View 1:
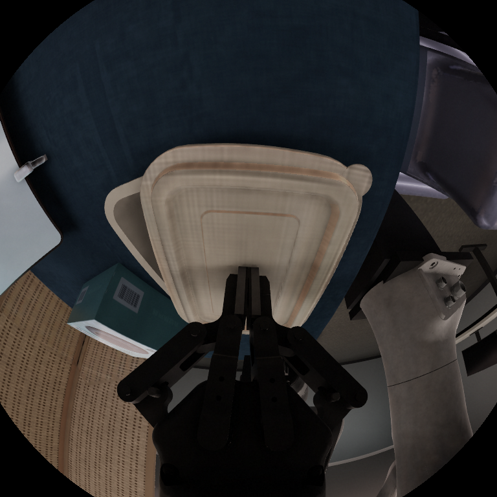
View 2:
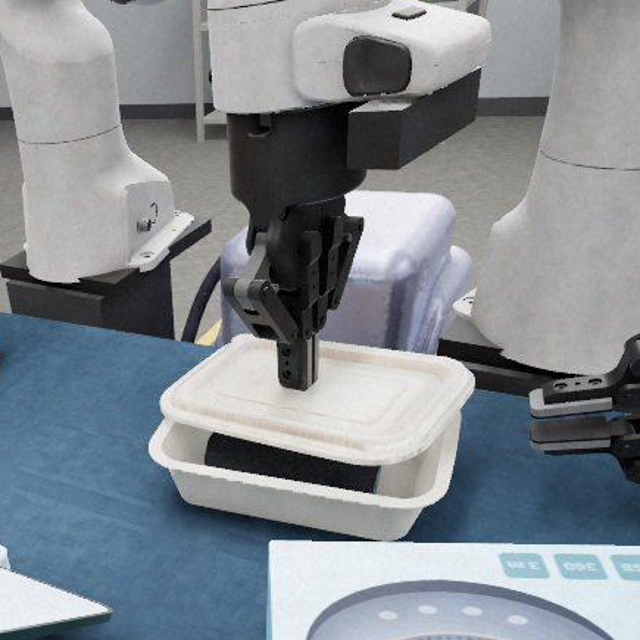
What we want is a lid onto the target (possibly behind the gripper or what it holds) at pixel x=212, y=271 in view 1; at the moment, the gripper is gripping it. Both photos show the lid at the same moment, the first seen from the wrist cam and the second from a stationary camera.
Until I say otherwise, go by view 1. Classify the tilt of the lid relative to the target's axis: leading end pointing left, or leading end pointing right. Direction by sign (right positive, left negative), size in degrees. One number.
1
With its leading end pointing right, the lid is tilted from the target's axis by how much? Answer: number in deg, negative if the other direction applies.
1
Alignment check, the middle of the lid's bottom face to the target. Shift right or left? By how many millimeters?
left, 25.4 mm
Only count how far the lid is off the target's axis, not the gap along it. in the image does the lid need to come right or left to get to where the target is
left
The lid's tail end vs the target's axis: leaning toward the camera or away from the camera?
toward
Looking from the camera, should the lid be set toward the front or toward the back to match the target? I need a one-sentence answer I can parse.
It should be set toward the back.
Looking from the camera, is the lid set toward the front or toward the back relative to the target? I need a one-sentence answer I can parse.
It is set toward the front.
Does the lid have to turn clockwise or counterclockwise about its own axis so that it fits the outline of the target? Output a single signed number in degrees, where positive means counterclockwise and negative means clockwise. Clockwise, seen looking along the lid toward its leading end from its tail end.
15
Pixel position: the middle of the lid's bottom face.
[245, 276]
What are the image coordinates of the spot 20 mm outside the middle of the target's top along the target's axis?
[209, 292]
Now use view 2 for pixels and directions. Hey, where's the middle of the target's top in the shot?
[301, 429]
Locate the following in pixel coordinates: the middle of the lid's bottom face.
[307, 393]
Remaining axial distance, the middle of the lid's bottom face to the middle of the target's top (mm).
9.7 mm
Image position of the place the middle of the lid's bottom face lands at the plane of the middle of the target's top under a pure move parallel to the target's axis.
[306, 405]
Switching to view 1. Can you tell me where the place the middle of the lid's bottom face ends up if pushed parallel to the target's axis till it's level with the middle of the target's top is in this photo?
[245, 265]
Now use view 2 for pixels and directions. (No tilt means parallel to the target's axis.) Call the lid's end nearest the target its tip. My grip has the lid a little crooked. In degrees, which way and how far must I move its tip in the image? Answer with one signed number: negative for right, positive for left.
5°
